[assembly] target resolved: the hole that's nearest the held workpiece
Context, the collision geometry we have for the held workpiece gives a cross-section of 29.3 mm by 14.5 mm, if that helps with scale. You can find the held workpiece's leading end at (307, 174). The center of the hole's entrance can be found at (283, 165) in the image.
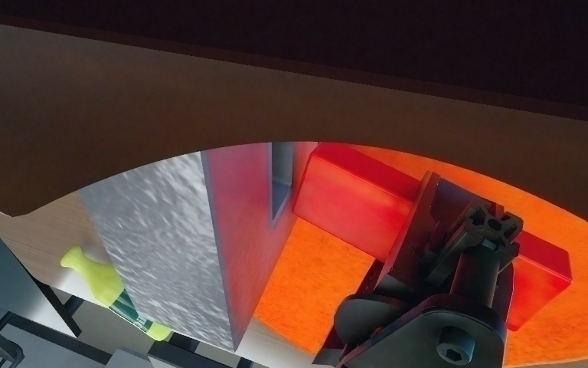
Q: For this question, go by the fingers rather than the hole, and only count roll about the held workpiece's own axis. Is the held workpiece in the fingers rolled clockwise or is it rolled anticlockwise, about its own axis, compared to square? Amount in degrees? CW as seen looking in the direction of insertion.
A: 8° clockwise
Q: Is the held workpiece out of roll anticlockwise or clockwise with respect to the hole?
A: Clockwise
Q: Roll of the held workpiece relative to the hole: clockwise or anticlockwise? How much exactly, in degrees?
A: 8° clockwise
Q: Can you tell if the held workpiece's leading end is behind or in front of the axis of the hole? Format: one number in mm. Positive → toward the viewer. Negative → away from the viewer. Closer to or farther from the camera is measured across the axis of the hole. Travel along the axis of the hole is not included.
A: -22.4
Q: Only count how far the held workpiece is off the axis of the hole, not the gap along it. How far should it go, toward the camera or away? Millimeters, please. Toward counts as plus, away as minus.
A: +22.4 mm
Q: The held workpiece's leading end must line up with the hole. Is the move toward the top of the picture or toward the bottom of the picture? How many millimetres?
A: 1.0 mm up
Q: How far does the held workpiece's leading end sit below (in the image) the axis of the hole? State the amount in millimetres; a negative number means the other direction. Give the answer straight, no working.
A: 1.0
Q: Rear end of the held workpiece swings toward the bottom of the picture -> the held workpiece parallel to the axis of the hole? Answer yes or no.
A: No
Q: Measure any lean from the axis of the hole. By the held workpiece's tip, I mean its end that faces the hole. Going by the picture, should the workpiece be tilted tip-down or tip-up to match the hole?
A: tip-down
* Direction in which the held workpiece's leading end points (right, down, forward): [-0.87, -0.45, 0.20]
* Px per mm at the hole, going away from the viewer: 0.8
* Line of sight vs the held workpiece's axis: 79°
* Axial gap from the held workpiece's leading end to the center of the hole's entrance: 3.8 mm
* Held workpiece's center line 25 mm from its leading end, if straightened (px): (374, 192)
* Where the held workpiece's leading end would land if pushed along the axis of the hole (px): (297, 172)
